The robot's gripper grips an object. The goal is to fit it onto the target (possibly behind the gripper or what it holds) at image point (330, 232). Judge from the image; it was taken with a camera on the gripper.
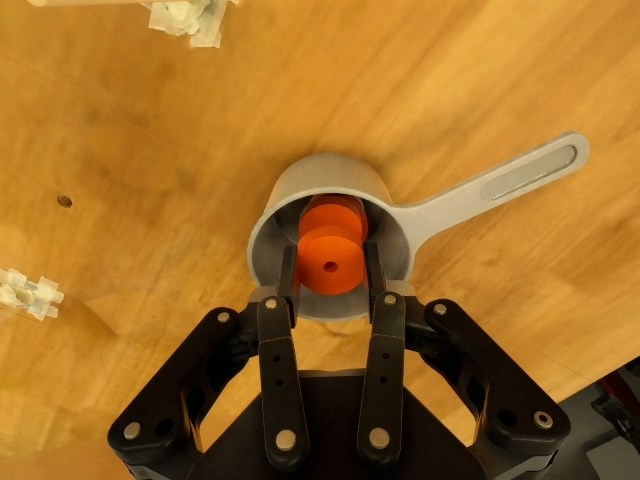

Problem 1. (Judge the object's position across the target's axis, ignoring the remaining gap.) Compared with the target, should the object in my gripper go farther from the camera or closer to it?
It should go farther from the camera.

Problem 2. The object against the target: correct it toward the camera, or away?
away

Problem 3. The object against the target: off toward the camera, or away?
toward the camera
